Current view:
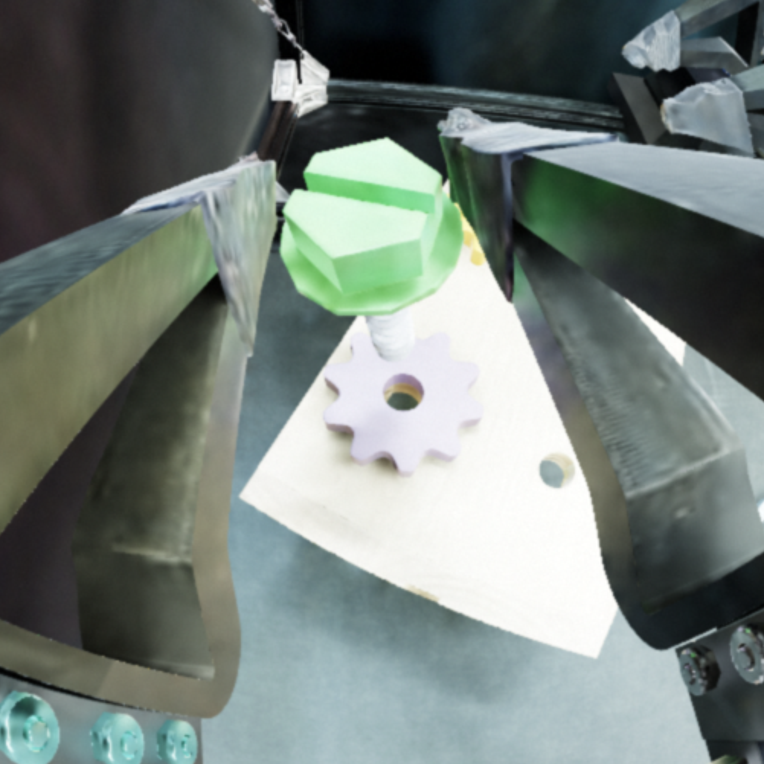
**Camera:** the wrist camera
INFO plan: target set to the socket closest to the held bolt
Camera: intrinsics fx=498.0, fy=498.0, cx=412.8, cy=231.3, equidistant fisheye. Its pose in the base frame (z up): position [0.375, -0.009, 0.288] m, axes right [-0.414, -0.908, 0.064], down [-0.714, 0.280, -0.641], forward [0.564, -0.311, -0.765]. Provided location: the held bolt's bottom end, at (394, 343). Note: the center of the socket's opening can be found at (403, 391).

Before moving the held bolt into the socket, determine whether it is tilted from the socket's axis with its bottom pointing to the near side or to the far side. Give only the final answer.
Far side

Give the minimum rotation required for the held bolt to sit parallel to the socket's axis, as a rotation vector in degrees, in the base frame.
[8, 0, 0]

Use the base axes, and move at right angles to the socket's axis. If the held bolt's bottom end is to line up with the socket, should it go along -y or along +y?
-y

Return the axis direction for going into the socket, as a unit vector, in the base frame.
[0.00, 0.00, -1.00]

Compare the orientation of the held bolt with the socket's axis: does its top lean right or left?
Left

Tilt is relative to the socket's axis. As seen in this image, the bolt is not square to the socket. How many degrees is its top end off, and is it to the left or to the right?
7 degrees, to the left

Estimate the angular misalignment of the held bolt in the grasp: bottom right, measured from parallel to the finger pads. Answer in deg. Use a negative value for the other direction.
1

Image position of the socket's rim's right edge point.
(423, 393)

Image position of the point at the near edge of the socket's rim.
(401, 410)

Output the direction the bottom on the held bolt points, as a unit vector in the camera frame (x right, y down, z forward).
[0.06, 0.60, 0.80]

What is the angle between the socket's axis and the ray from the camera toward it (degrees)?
22°

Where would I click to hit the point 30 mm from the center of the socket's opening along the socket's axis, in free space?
(408, 352)

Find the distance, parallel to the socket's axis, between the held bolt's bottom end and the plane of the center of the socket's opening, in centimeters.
3.5 cm

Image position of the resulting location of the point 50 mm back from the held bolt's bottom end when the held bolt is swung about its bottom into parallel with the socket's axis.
(403, 218)

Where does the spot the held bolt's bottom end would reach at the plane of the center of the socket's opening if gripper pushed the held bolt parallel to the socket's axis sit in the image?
(390, 392)

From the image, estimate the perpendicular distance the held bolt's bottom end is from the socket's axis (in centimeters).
0.4 cm
